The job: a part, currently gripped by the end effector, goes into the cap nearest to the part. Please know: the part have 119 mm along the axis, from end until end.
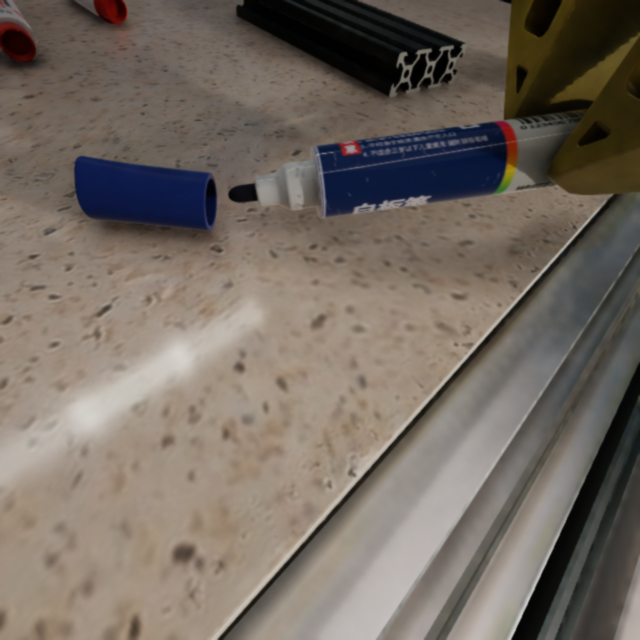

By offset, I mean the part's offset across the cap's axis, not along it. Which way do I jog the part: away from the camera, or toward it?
away

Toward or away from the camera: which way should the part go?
Away from the camera

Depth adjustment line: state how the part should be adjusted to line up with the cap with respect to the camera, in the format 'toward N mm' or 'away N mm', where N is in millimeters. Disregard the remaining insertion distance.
away 3.7 mm

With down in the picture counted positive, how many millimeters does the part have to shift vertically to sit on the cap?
2.3 mm

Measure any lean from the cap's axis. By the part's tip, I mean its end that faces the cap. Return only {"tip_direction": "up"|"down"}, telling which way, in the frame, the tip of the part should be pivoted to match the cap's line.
{"tip_direction": "up"}

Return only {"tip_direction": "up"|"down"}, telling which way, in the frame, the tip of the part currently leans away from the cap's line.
{"tip_direction": "down"}

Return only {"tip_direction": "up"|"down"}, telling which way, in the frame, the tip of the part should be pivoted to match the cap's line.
{"tip_direction": "up"}
